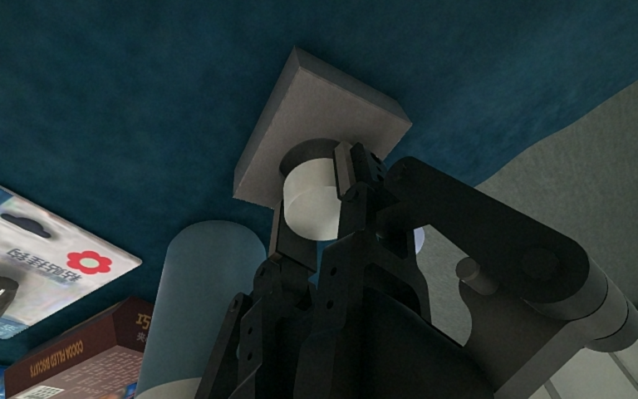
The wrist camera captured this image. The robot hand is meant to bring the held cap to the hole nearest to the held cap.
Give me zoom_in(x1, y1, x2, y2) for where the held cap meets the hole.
zoom_in(220, 60, 380, 220)
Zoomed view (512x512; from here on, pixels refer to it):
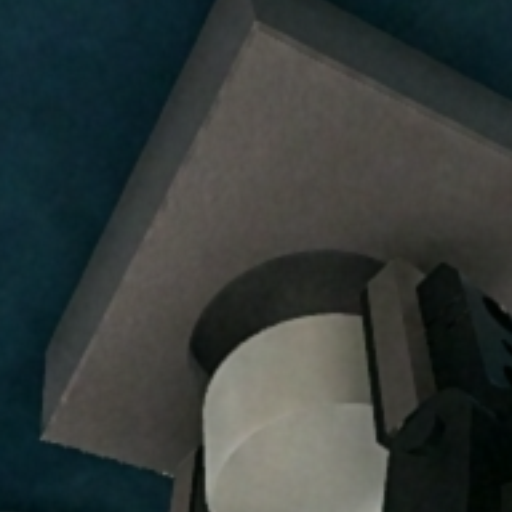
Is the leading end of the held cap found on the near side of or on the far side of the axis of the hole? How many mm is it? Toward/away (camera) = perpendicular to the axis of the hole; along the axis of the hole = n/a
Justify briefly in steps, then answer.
Leading end at (325, 412), hole at (313, 356)
Gap along the axis ≈ 10.6 mm
Pushed straight in, it lands at (315, 367)
Its miss has a component of 10.7 px to the far side
Scale that way ≈ 4.95 px/mm
Offset = 10.7 / 4.95 = 2.2 mm
So: Far side, 2.2 mm
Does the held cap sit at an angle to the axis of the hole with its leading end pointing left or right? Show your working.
Leading end at (325, 412)
10 mm back along its center line: (332, 459)
If it were straight, that would be at (336, 458)
The difference has a component of 3.9 px left
At about 7.08 px/mm, that's 3.9 / 7.08 = 0.6 mm
Its rear end leans asin(0.6 / 10) = 3° that way, so its leading end points right
So: Right
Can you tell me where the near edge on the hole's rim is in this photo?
(290, 253)
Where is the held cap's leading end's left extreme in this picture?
(207, 434)
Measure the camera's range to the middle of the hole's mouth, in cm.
16.0 cm
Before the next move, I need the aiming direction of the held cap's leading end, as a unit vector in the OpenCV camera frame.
[-0.09, -0.69, 0.72]
